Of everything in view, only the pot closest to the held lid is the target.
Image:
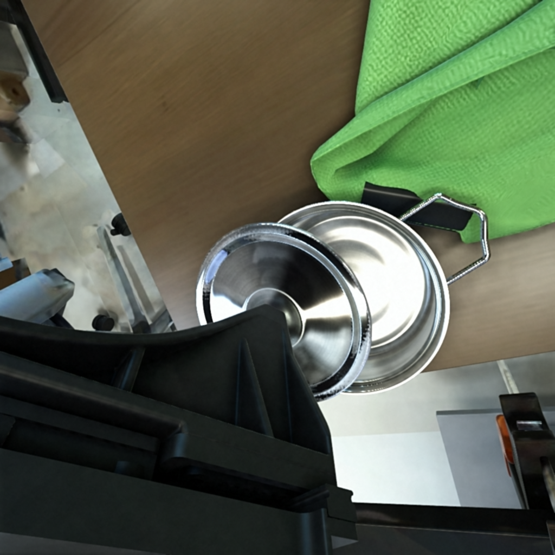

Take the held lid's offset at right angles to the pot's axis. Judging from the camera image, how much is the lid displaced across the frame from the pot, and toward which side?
29.9 mm toward the left

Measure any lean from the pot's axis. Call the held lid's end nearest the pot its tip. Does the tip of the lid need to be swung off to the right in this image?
No.

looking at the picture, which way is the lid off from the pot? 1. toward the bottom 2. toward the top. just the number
1

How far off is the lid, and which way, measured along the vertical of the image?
9.8 mm toward the bottom
